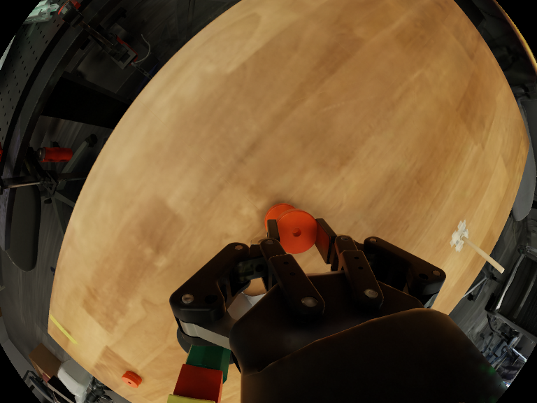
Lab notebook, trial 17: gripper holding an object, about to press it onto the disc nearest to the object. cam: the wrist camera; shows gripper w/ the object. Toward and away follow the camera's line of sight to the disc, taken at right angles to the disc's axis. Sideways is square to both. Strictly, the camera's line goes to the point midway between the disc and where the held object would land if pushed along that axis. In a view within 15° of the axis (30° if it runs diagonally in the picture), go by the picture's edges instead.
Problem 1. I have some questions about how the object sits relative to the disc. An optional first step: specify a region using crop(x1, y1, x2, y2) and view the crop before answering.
crop(250, 160, 350, 260)
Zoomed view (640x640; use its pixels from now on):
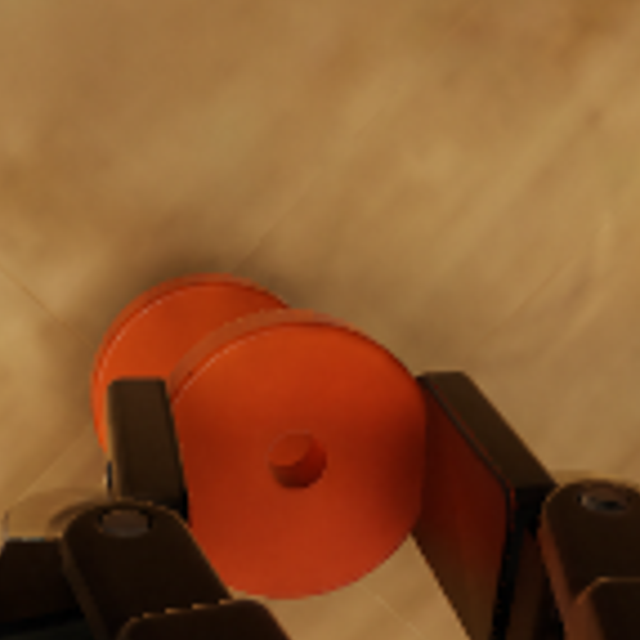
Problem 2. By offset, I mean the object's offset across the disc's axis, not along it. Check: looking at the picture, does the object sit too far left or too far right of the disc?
Too far right
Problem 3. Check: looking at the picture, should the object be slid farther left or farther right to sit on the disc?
Farther left
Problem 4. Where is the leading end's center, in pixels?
(283, 443)
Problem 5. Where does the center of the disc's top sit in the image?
(213, 402)
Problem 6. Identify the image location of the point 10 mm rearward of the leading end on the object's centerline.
(297, 466)
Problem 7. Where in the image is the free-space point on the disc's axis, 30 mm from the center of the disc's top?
(240, 461)
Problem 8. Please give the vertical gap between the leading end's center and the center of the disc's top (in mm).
26.2
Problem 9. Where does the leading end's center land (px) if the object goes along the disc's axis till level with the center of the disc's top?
(254, 394)
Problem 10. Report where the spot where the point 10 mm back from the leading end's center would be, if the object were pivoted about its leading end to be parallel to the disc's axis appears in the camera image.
(296, 465)
